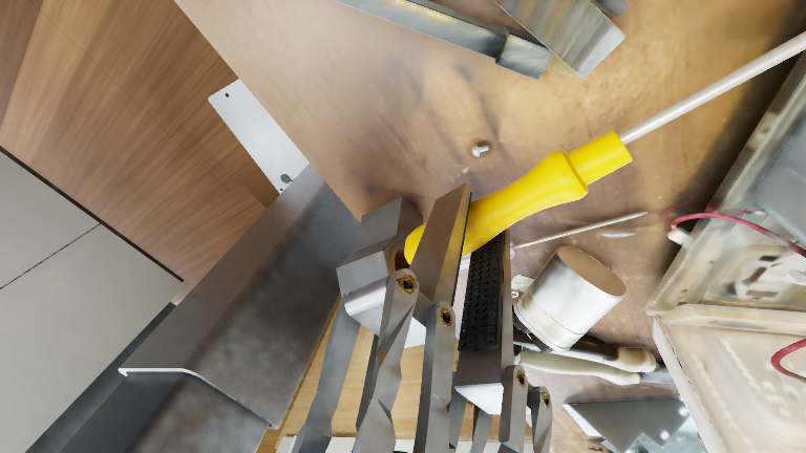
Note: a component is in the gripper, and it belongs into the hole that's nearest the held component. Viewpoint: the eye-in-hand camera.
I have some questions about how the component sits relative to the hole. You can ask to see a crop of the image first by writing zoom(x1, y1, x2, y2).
zoom(220, 90, 540, 410)
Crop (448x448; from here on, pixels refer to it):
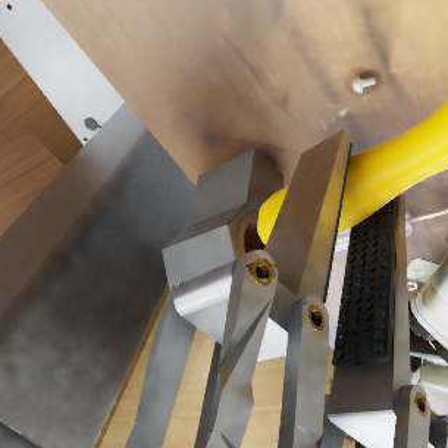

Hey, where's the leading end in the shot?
(268, 233)

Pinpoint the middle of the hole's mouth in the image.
(264, 252)

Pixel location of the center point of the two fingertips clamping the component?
(352, 179)

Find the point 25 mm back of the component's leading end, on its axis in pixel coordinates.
(309, 210)

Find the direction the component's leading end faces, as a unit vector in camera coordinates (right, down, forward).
[-0.69, 0.44, 0.58]

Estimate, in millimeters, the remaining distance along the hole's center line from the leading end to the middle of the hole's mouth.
10.3 mm

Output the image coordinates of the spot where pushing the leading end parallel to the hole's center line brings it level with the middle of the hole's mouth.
(250, 239)

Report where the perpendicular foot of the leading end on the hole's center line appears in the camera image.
(282, 246)

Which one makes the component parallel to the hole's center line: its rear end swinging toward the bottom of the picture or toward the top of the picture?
Down

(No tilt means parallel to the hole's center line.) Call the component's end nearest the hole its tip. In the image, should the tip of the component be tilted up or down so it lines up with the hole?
up

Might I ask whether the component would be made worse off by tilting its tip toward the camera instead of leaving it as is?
No

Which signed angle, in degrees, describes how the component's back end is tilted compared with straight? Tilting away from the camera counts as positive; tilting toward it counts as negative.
-7°

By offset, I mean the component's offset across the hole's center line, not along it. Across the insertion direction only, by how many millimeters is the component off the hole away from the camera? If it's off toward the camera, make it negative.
-8.2 mm

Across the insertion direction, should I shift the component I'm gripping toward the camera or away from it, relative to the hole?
I should shift it away from the camera.
